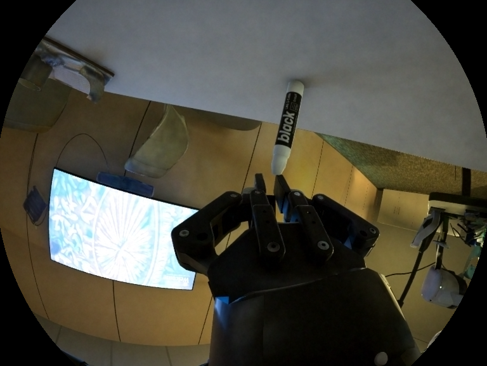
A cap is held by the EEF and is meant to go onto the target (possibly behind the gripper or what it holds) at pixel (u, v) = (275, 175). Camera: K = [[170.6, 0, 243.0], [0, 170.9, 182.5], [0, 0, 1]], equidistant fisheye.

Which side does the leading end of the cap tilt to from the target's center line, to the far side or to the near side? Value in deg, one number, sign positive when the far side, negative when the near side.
-2
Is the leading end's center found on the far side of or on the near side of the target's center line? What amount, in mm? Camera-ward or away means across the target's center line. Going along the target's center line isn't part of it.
Hard to tell from this view: probably between 9.0 mm to the near side and 20.0 mm to the far side. A closer look or another angle would help.
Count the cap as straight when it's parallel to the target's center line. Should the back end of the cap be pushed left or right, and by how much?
Left, 12°
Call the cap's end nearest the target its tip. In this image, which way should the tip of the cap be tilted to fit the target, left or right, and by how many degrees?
Right, 12 degrees
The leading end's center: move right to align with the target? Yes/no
yes
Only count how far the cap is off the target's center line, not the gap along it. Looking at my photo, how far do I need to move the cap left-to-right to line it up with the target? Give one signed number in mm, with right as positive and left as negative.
+2.7 mm
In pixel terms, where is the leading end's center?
[267, 195]
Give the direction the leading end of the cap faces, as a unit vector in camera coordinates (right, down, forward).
[0.06, -1.00, 0.04]
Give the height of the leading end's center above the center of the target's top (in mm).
20.7 mm
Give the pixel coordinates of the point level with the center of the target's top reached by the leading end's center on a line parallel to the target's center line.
[273, 174]
